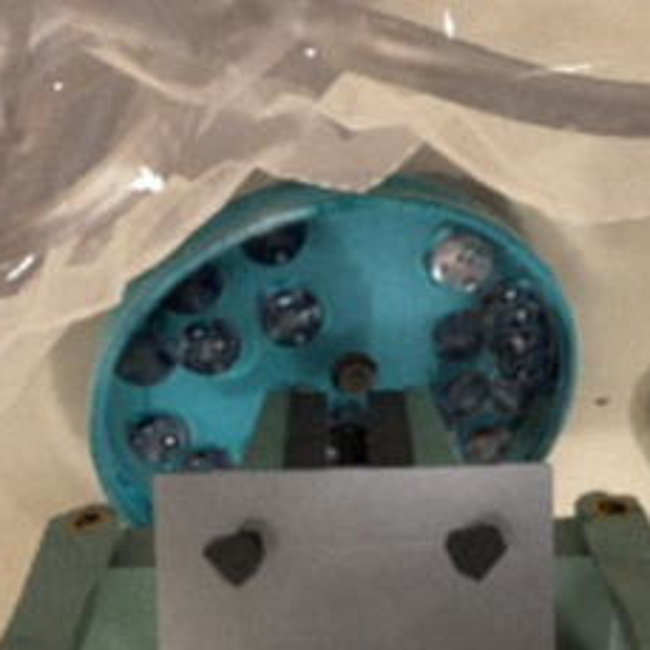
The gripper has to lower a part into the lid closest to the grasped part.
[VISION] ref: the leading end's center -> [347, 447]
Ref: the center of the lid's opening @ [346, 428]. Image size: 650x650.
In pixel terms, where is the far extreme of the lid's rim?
[394, 569]
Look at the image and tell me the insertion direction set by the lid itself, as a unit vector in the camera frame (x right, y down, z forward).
[-0.23, -0.66, 0.71]
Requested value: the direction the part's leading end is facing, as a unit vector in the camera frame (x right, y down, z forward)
[-0.03, -0.54, 0.84]
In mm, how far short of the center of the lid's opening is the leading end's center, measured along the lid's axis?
5.5 mm
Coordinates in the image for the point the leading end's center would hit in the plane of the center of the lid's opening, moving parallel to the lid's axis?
[341, 430]
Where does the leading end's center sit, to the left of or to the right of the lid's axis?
left
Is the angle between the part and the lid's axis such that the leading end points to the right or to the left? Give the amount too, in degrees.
right, 9 deg
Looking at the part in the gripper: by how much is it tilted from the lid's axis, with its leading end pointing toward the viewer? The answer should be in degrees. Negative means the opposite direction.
-13
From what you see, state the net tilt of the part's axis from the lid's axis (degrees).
16 deg
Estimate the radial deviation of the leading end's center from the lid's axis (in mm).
0.9 mm
